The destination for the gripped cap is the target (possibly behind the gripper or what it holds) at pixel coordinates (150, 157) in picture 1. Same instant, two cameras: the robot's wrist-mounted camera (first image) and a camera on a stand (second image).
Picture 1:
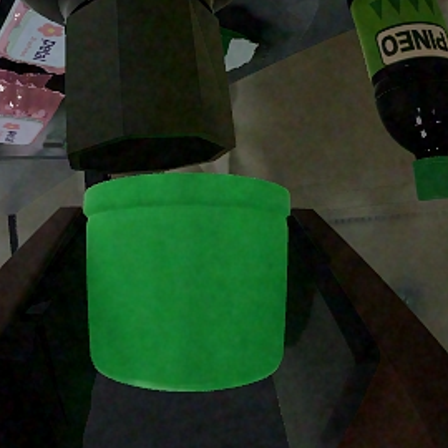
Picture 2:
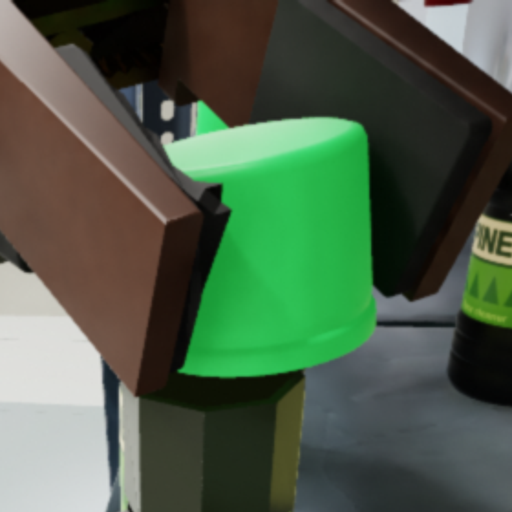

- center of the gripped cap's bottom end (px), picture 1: (186, 195)
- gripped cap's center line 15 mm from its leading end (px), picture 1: (186, 296)
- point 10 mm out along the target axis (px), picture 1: (156, 226)
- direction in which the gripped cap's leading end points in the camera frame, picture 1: [0.00, -1.00, 0.03]
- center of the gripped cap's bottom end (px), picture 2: (253, 332)
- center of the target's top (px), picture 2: (211, 373)
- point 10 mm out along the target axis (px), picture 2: (214, 305)
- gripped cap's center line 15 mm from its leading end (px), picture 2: (245, 223)
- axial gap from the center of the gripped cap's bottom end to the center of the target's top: 6 mm
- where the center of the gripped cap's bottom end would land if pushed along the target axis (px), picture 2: (250, 371)
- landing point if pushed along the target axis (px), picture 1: (183, 157)
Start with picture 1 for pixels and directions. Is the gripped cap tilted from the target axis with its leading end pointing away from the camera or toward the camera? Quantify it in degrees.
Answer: 4° away
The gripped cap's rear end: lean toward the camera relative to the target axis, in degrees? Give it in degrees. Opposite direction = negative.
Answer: 4
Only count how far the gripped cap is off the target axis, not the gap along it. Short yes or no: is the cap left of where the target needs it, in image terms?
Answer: No
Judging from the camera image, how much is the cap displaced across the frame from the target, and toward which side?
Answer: 5 mm toward the right
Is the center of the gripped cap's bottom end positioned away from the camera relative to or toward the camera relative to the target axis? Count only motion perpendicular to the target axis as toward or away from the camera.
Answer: away
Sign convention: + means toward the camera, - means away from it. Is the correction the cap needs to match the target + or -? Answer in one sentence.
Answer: The correction is +.
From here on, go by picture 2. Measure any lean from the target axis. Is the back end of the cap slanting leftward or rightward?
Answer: It slants leftward.
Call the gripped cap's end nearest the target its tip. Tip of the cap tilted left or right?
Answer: Right
